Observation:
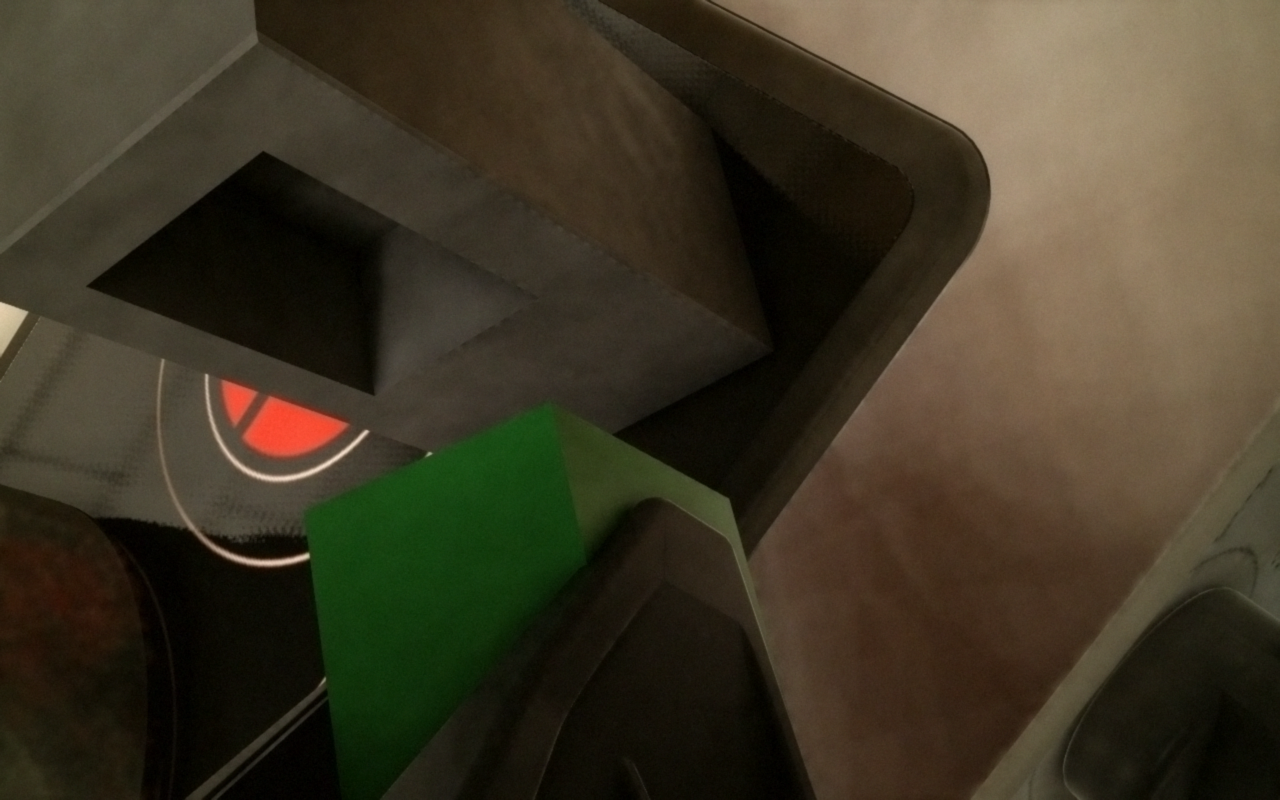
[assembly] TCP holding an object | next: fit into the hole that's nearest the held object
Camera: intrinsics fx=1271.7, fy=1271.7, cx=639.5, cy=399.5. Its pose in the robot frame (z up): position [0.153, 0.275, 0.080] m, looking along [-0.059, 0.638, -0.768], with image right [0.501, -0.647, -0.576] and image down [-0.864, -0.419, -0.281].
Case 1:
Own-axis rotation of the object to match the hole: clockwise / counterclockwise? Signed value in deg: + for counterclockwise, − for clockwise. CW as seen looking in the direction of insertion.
8
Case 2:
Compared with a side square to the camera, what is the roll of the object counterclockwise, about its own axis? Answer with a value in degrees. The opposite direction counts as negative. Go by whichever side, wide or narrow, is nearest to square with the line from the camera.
27
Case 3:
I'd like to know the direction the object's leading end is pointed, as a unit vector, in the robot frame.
[0.63, 0.78, 0.07]
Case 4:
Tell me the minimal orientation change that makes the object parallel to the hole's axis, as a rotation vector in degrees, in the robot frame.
[-3, 3, 0]
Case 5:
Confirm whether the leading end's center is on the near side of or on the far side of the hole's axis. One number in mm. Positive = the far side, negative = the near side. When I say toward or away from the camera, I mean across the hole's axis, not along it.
-2.0
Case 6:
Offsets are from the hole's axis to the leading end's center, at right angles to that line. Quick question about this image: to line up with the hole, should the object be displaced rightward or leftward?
It should be displaced leftward.
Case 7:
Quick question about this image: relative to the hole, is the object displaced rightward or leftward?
It's displaced rightward.
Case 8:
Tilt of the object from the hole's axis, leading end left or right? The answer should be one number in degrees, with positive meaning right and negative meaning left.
-2
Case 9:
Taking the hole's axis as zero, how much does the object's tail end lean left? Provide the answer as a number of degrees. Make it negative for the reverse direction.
-2
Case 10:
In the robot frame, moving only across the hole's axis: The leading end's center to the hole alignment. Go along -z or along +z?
+z
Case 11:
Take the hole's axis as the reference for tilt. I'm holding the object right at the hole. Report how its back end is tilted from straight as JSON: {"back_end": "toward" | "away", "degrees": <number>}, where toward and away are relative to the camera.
{"back_end": "away", "degrees": 3}
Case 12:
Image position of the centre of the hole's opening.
(327, 292)
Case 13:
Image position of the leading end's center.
(536, 504)
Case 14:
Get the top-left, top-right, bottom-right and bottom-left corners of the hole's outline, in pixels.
(85, 286), (263, 150), (539, 297), (374, 396)
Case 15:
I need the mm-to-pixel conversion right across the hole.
9.4
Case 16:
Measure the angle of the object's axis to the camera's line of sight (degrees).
70 degrees
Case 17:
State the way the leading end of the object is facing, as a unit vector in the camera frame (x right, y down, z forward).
[-0.23, -0.89, 0.40]
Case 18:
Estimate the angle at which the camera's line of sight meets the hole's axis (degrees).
56 degrees
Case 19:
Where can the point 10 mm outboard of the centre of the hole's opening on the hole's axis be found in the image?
(335, 370)
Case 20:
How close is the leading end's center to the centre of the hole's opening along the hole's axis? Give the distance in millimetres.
29.4 mm
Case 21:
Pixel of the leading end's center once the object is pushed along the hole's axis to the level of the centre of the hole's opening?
(495, 262)
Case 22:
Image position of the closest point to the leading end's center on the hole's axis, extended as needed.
(351, 539)
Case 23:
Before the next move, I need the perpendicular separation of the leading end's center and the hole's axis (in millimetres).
18.5 mm
